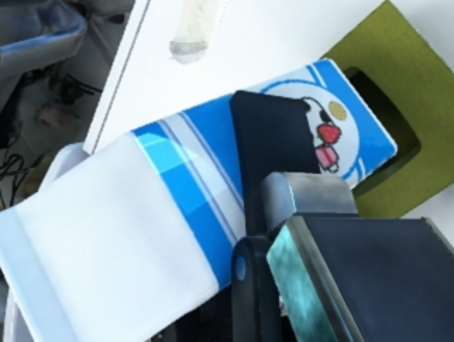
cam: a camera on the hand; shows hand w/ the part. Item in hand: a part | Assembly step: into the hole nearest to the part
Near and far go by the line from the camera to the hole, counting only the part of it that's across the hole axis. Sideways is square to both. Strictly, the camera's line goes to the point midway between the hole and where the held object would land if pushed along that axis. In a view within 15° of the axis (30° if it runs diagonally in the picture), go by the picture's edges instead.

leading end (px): [333, 127]
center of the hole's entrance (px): [348, 135]
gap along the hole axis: 12.7 mm
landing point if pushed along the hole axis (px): [341, 123]
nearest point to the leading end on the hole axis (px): [340, 140]
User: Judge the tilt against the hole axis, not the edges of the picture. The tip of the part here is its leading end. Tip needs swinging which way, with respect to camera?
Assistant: Away from the camera.
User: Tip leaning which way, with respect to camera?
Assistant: Toward the camera.
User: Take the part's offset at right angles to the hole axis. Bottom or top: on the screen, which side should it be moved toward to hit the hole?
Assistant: bottom
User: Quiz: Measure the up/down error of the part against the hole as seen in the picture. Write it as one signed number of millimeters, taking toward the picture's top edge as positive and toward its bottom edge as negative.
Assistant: +5.6 mm
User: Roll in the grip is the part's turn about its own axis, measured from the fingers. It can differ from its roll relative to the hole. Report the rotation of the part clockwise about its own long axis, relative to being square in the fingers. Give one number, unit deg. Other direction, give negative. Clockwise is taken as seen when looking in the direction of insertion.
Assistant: 0.7
